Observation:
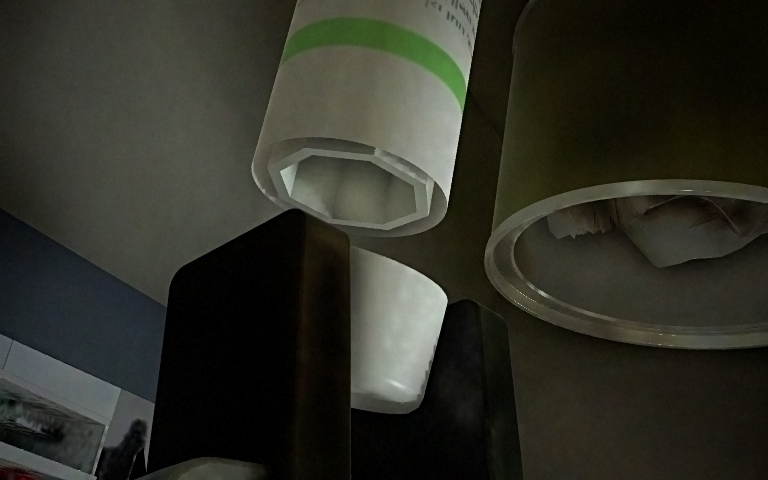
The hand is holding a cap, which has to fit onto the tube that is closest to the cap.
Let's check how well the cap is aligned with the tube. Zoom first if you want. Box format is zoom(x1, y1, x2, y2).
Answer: zoom(240, 60, 570, 390)
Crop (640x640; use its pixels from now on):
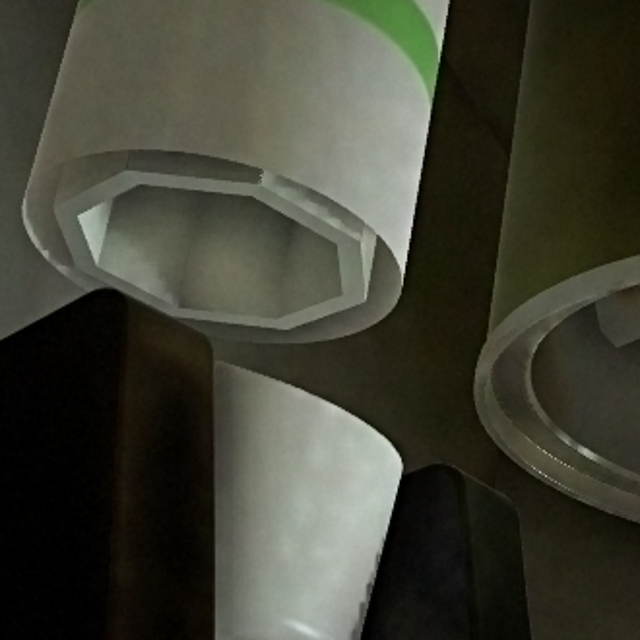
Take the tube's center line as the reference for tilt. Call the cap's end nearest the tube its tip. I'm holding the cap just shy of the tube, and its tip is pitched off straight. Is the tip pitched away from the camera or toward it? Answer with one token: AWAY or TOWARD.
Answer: TOWARD
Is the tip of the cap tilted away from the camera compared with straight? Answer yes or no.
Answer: no
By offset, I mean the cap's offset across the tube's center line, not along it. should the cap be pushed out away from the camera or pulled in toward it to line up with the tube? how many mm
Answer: pulled in toward the camera, 6.2 mm
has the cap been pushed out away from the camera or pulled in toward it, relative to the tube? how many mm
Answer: pushed out away from the camera, 6.2 mm
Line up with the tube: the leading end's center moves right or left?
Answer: Left
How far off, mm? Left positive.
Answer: -2.0 mm
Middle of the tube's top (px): x=211, y=256
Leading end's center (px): x=213, y=416
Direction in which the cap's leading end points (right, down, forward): [0.25, -0.92, 0.30]
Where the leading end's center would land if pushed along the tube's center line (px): x=235, y=305
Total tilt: 8°
